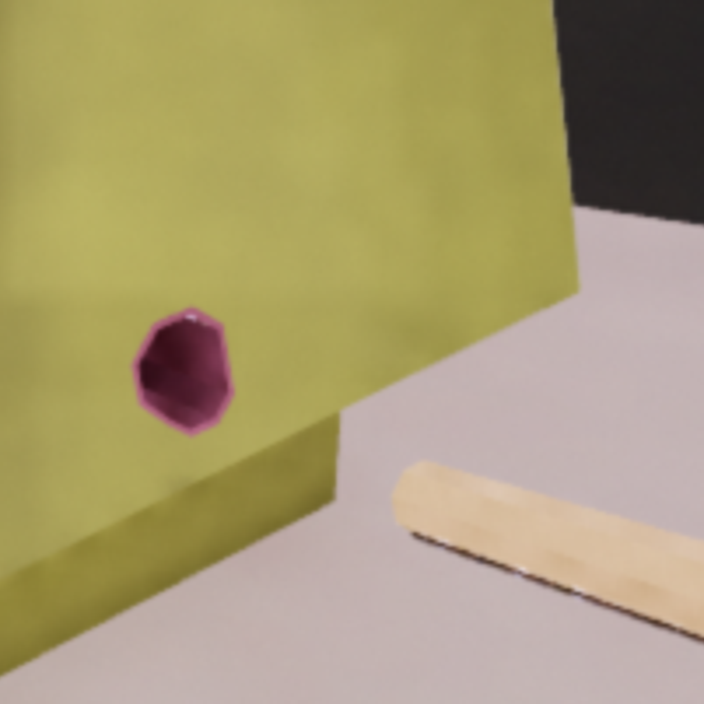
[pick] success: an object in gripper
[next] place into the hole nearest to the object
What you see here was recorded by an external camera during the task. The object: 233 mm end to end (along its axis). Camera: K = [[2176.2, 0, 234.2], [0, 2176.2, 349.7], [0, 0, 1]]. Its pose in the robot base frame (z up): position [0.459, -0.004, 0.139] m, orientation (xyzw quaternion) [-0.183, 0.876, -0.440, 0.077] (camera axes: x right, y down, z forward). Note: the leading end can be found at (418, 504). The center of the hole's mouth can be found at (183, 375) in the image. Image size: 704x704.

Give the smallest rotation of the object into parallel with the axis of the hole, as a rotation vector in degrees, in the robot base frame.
[-2, -4, 0]
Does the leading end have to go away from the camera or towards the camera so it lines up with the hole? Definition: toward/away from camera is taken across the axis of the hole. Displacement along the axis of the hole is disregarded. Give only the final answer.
Towards
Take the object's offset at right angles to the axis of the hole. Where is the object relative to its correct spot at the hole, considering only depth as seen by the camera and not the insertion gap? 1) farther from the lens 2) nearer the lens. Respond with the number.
1
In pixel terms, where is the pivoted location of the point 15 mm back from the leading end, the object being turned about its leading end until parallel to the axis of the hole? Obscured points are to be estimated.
(595, 578)
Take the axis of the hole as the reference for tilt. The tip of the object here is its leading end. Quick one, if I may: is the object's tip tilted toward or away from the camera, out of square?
Away
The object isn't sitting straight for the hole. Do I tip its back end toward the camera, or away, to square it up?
Away
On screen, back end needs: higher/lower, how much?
Lower, 3°
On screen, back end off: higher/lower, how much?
Higher, 3°
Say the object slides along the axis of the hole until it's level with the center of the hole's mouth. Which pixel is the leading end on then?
(221, 420)
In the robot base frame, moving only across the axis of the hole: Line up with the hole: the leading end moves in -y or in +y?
+y
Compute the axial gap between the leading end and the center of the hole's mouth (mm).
20.4 mm
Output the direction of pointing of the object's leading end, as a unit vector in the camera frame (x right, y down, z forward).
[-0.59, -0.16, 0.79]
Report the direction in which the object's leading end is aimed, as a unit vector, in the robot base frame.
[0.82, -0.45, -0.36]
